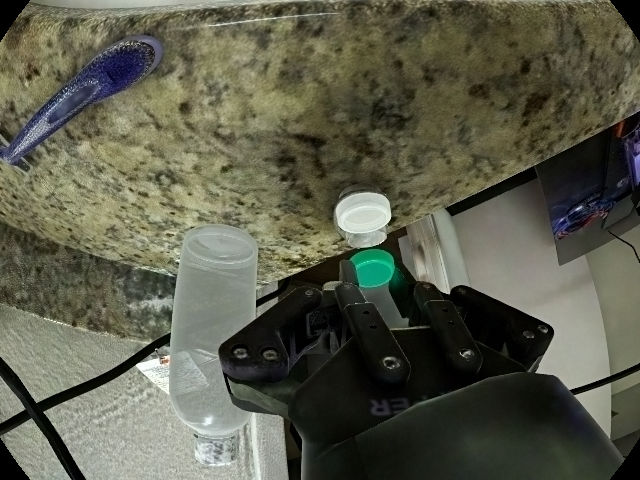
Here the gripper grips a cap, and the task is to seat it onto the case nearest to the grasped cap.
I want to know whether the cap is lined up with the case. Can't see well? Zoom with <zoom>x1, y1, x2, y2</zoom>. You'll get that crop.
<zoom>310, 210, 410, 310</zoom>
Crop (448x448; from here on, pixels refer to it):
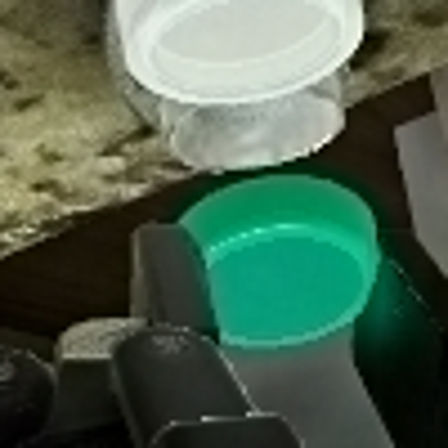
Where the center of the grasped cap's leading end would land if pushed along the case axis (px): (256, 143)
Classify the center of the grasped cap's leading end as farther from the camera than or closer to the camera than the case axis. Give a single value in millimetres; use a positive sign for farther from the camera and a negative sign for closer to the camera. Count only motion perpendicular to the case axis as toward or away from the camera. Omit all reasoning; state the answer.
3.8
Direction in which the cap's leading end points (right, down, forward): [0.01, -0.72, 0.70]
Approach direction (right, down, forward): [-0.07, -0.89, 0.44]
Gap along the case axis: 16.7 mm
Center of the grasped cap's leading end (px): (272, 244)
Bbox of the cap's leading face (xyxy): [167, 173, 375, 306]
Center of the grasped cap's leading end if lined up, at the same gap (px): (270, 235)
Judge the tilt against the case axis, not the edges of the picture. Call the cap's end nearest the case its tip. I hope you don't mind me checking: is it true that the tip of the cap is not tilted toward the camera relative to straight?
Yes
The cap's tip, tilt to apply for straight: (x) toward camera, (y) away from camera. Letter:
x
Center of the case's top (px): (254, 132)
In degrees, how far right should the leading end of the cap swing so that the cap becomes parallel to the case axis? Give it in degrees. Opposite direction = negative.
0
